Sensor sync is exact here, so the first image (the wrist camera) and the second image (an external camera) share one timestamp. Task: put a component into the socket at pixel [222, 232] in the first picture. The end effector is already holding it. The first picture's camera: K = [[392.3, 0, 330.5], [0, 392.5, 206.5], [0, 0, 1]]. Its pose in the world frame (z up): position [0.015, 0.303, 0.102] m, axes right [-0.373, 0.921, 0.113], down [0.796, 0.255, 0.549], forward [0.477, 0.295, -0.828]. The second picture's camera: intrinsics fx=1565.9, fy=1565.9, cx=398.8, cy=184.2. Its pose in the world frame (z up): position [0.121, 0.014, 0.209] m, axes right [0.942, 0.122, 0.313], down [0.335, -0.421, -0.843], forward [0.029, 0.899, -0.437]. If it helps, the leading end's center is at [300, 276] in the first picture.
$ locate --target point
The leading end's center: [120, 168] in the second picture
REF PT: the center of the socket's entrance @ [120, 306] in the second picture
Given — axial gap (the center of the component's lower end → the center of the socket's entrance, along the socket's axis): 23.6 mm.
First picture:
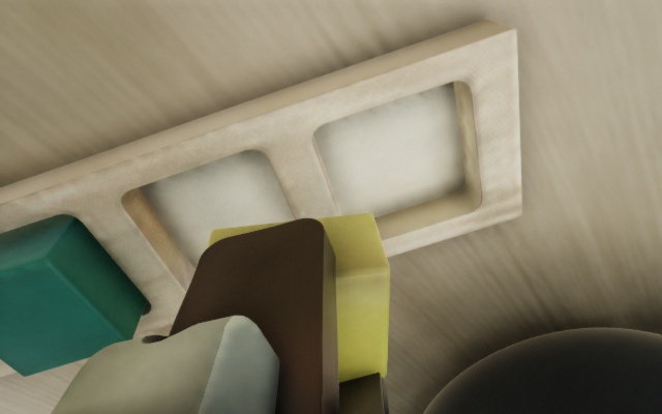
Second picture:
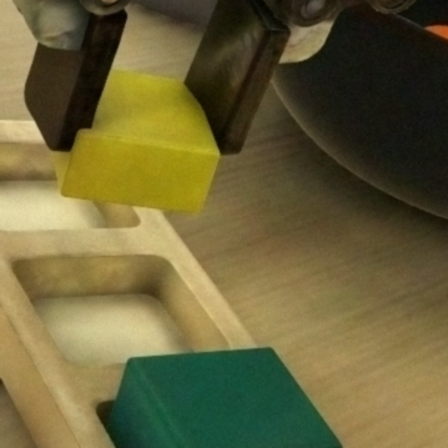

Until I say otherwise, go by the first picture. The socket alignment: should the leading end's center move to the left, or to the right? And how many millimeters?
left, 19 mm

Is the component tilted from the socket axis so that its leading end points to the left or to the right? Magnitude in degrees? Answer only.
right, 1°

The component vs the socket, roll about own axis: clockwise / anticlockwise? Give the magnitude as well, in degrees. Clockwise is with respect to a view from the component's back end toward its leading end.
clockwise, 13°

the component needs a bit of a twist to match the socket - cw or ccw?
ccw

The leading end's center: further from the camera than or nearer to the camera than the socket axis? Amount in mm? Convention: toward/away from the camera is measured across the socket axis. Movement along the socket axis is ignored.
nearer, 7 mm

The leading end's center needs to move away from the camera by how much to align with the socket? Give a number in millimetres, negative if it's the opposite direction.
7
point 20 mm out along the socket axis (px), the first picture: [212, 284]
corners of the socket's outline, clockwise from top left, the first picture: [112, 195], [261, 145], [314, 262], [192, 300]
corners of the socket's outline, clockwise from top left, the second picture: [6, 259], [166, 253], [236, 353], [68, 367]
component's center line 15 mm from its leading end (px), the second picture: [137, 112]
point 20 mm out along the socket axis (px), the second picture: [142, 232]
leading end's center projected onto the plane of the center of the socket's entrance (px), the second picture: [96, 254]
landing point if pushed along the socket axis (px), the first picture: [296, 215]

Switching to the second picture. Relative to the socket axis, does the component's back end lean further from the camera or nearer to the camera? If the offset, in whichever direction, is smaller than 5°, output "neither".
neither
